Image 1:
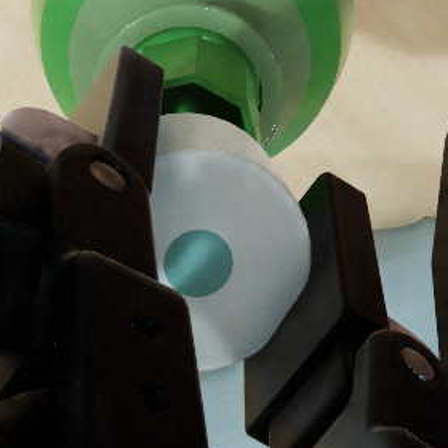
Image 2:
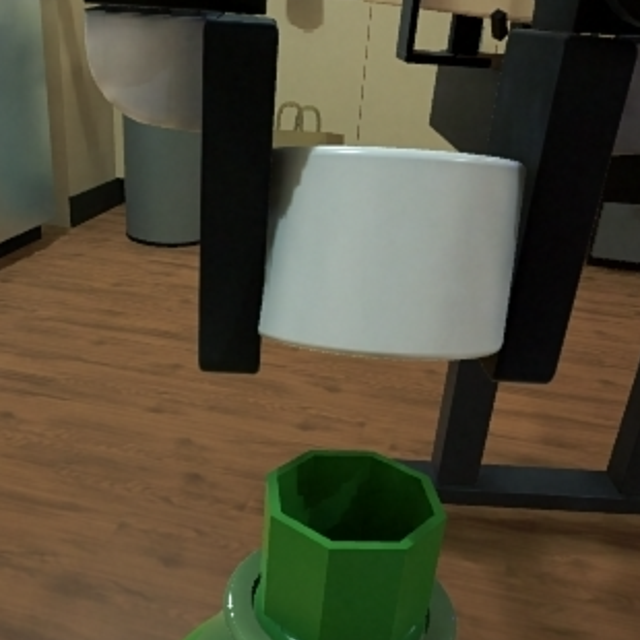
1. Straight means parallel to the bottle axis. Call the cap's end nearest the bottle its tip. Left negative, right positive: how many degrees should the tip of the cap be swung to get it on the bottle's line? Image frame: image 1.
7°
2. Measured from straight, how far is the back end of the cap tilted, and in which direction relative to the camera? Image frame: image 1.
11°, toward the camera
